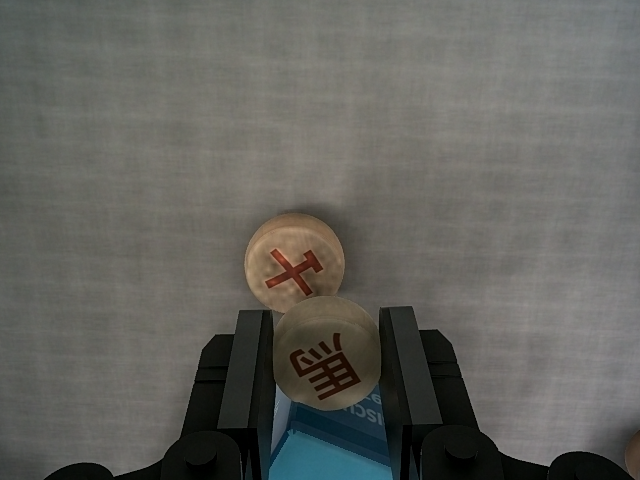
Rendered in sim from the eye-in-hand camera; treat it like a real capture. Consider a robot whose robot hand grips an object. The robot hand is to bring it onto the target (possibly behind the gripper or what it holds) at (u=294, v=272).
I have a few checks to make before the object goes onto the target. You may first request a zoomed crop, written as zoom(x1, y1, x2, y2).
zoom(180, 150, 480, 450)
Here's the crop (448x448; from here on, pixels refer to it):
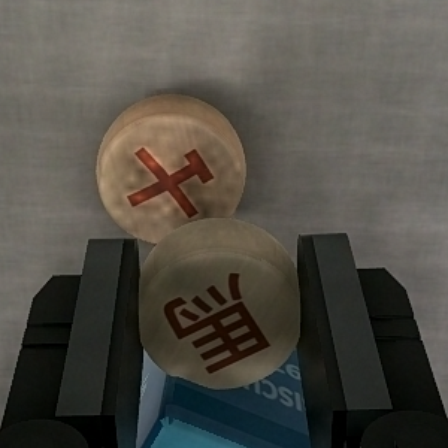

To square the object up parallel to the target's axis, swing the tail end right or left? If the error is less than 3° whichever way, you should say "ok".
ok

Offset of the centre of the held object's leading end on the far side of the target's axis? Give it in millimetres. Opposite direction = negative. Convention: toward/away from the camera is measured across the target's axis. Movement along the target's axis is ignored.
10

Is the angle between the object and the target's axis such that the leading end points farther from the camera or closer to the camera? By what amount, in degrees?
0°
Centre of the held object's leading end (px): (218, 285)
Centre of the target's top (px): (170, 183)
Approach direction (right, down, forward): [-0.01, -0.39, 0.92]
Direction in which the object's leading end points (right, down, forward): [-0.01, -0.39, 0.92]
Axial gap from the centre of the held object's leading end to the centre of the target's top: 16 mm
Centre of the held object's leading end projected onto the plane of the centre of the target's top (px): (217, 235)
